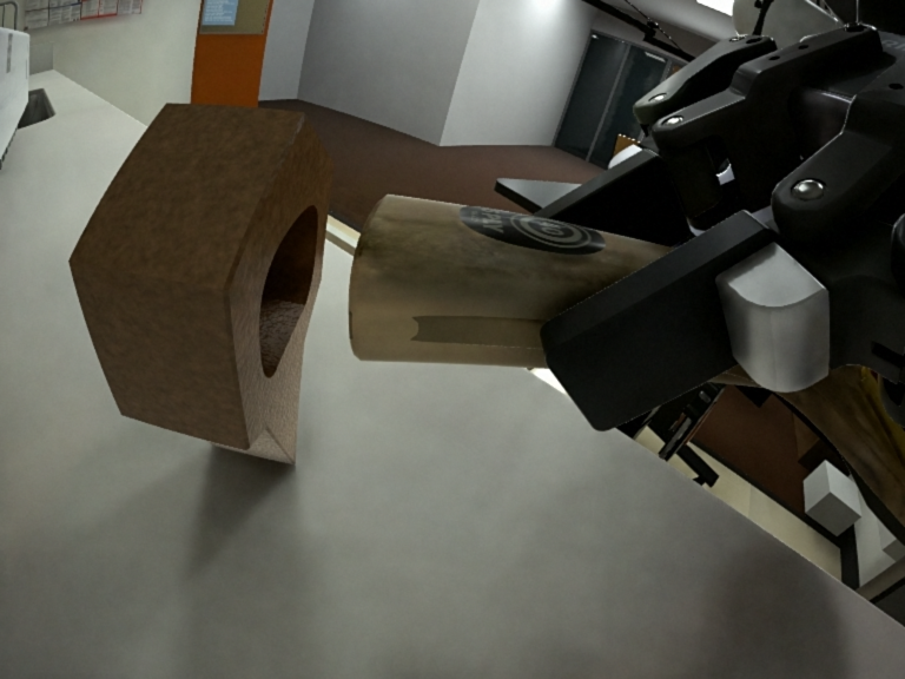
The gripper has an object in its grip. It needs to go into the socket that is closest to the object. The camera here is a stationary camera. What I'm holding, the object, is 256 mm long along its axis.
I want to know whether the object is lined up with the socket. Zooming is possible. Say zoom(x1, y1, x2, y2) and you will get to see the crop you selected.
zoom(160, 20, 600, 460)
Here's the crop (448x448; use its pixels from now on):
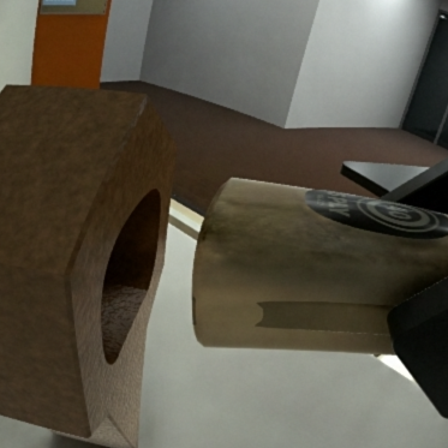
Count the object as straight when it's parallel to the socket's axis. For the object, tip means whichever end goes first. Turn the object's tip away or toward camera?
toward
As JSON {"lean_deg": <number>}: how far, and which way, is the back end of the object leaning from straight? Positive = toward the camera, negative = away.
{"lean_deg": 7}
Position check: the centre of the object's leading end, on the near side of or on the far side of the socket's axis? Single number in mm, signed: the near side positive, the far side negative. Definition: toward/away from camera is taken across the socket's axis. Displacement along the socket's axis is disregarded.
+1.0
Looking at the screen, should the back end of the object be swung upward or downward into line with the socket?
downward
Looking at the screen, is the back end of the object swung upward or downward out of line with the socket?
upward
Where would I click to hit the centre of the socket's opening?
(134, 267)
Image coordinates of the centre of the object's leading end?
(210, 253)
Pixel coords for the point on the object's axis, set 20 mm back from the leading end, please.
(321, 266)
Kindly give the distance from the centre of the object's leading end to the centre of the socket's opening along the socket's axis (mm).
13.5
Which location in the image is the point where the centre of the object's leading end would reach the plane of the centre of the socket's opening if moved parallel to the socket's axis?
(138, 239)
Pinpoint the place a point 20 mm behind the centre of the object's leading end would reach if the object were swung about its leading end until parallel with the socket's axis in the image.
(317, 275)
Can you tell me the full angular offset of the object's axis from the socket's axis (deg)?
8
